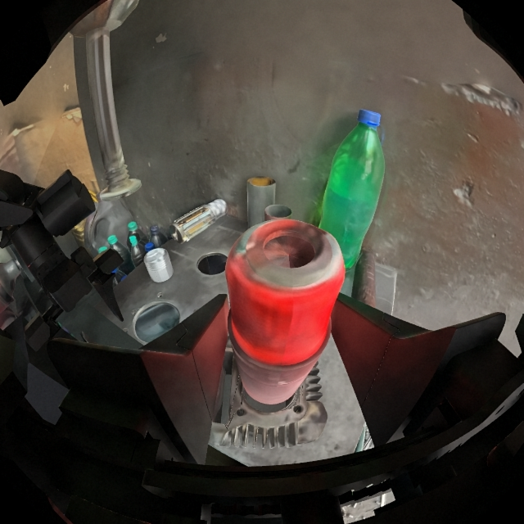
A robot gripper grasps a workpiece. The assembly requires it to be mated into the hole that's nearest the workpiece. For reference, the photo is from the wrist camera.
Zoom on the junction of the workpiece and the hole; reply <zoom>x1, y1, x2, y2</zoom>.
<zoom>90, 170, 400, 480</zoom>
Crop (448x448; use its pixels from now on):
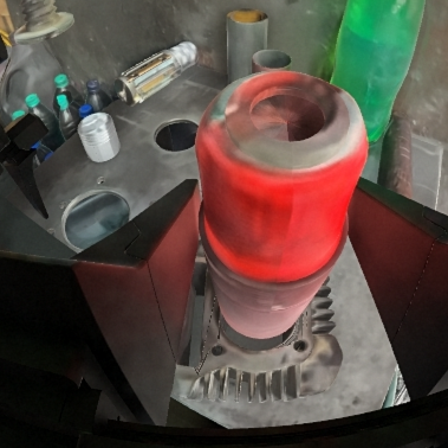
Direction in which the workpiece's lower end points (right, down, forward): [-0.01, 0.69, 0.72]
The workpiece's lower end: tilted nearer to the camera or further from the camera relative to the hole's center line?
Further
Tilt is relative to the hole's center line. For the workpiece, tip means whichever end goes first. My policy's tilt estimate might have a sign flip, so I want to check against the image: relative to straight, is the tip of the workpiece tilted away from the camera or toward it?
The tip is tilted away from the camera.
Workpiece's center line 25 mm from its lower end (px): (263, 285)
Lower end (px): (261, 298)
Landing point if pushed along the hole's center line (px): (258, 314)
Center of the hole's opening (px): (258, 315)
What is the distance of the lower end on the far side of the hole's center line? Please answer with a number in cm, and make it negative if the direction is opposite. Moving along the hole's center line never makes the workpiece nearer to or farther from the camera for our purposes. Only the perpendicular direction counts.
0.0
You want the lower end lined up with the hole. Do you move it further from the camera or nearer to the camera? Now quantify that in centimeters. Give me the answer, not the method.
0.0 cm
